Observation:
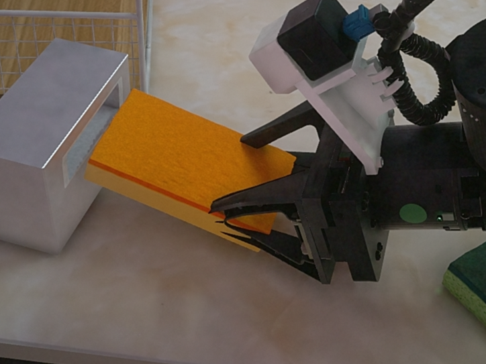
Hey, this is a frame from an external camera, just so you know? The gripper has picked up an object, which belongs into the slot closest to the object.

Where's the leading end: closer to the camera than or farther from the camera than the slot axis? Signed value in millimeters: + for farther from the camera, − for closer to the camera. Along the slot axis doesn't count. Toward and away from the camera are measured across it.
5.2
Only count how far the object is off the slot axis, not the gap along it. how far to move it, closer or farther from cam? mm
closer, 5.2 mm
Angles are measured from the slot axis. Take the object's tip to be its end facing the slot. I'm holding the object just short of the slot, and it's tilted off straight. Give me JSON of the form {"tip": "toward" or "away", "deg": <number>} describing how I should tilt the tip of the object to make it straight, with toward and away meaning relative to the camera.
{"tip": "away", "deg": 11.4}
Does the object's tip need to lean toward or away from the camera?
It needs to lean away from the camera.
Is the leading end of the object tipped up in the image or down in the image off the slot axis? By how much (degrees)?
9.4° up
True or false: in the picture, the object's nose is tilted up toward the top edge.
True
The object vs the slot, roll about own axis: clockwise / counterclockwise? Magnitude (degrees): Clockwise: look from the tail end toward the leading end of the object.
1.0° counterclockwise
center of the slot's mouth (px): [94, 129]
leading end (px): [108, 131]
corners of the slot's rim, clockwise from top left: [118, 82], [120, 107], [69, 180], [65, 154]
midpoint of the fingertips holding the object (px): [221, 182]
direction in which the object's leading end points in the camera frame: [-0.92, -0.39, -0.03]
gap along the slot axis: 6.6 mm
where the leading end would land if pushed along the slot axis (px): [98, 128]
